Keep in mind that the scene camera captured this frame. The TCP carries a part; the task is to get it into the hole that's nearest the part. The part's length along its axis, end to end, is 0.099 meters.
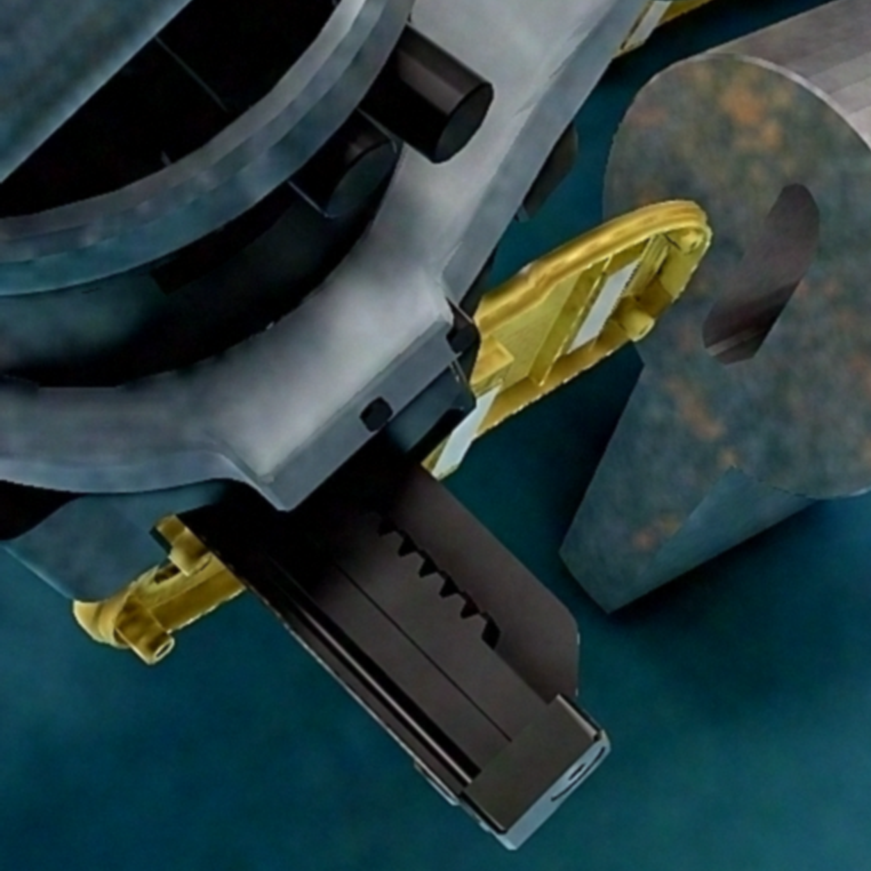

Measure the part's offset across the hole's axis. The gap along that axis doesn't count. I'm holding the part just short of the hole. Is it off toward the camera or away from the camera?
It's off toward the camera.
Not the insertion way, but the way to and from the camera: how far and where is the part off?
6 mm too close to the camera
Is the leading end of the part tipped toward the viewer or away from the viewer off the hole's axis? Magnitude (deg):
Away, 3°
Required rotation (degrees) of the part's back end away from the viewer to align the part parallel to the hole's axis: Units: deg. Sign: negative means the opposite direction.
3
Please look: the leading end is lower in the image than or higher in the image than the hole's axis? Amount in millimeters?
Higher, 8 mm
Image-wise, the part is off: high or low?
High
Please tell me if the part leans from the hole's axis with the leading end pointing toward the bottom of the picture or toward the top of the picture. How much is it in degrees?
Up, 5°
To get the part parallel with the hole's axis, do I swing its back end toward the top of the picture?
Yes
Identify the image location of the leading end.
[685, 251]
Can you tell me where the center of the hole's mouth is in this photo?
[763, 281]
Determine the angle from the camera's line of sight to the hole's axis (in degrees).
49°
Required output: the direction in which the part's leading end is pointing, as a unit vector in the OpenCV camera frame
[0.63, -0.42, 0.66]
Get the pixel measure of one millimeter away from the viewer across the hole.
5.1
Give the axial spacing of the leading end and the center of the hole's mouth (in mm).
15 mm
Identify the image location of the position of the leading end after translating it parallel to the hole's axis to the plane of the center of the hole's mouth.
[766, 215]
